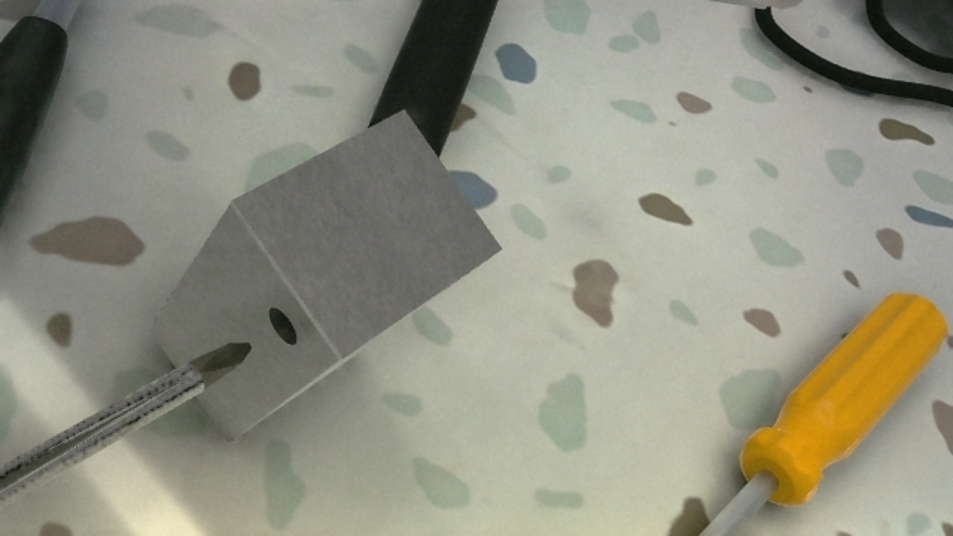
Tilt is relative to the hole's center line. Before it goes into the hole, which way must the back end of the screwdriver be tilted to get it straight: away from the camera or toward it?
The back end must be tilted 9° away from the camera.
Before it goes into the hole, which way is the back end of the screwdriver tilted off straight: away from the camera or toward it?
The back end is tilted 9° toward the camera.
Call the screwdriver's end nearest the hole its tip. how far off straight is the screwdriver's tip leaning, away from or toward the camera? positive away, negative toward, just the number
+9°
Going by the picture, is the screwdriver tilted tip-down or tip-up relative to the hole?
tip-down
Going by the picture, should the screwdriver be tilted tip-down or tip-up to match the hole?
tip-up
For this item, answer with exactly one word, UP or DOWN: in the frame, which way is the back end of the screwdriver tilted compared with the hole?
UP
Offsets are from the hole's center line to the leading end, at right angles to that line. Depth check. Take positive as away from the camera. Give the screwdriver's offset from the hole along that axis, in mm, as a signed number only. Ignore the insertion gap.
+7
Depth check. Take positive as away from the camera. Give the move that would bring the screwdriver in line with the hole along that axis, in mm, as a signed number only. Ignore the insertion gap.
-7
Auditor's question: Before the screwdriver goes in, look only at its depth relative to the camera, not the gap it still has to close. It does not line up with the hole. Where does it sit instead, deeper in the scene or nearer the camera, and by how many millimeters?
Deeper in the scene, 7 mm
